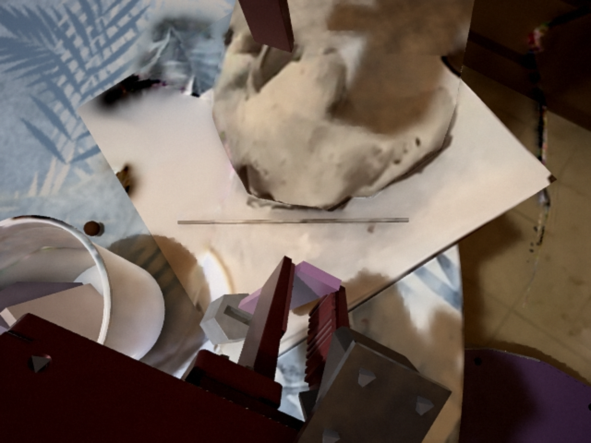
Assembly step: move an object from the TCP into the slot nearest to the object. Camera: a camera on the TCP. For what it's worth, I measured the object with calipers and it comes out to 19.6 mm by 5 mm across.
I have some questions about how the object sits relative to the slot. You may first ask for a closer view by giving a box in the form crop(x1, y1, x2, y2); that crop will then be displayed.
crop(200, 260, 300, 360)
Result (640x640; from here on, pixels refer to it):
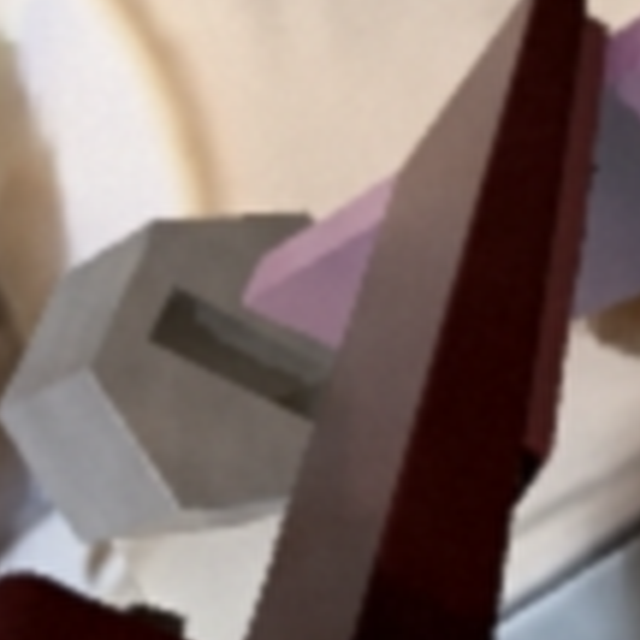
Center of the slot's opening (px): (246, 356)
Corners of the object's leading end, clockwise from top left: (260, 258), (433, 339), (415, 386), (241, 304)
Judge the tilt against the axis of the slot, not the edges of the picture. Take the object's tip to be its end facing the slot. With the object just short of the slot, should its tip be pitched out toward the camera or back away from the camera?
Out toward the camera
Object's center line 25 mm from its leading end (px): (416, 282)
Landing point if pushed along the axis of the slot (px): (266, 353)
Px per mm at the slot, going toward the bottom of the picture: 9.6
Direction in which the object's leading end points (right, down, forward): [-0.38, 0.33, 0.87]
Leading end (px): (338, 322)
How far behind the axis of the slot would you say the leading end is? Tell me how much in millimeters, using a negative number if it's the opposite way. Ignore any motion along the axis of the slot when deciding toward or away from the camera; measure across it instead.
2.2
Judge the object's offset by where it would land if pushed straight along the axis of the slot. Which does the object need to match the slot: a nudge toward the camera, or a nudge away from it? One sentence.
It needs a nudge toward the camera.
